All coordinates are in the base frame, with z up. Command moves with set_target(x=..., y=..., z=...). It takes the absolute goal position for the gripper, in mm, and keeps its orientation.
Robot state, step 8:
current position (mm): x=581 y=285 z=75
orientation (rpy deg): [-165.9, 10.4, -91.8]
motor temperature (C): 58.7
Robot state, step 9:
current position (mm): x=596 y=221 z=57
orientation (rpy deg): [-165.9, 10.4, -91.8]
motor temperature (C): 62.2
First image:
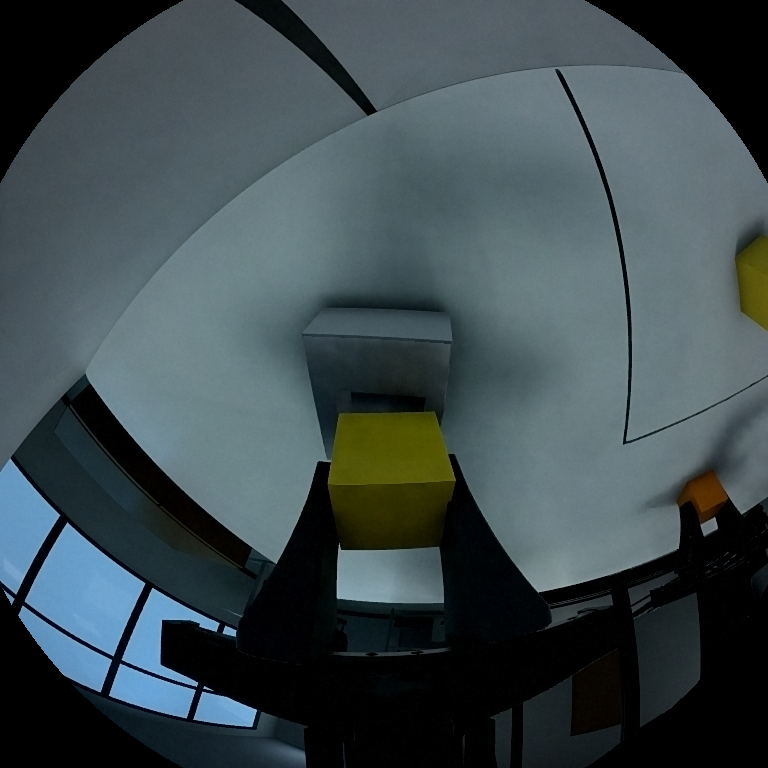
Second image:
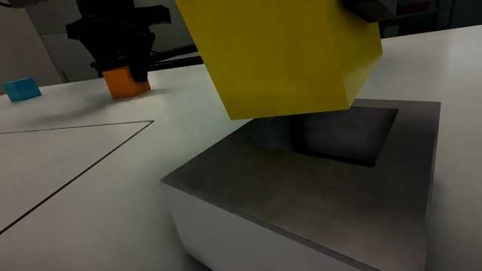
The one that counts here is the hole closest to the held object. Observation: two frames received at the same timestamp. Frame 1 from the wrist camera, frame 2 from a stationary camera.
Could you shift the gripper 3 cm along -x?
set_target(x=566, y=221, z=57)
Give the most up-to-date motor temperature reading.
62.2 C
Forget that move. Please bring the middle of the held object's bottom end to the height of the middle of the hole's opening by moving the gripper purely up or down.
set_target(x=596, y=221, z=44)
